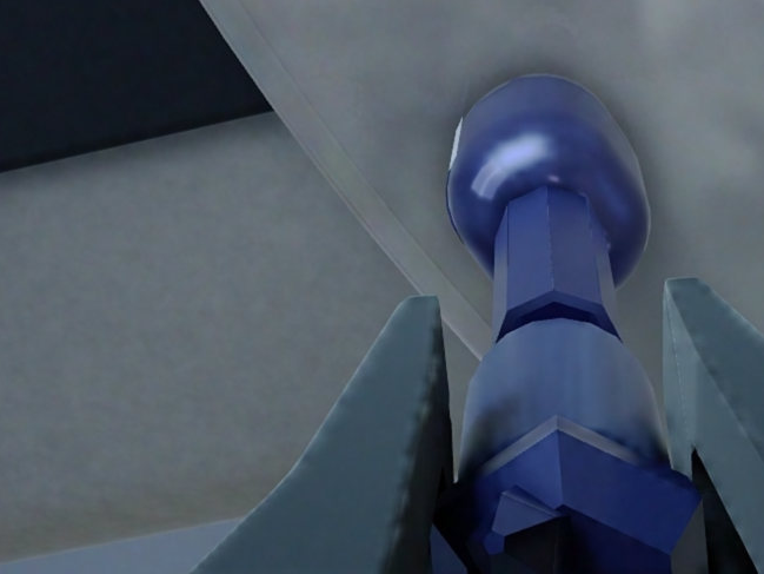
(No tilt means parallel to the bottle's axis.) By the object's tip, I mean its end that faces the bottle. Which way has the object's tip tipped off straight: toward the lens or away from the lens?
Away from the lens, by 14°.
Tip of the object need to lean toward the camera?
Yes
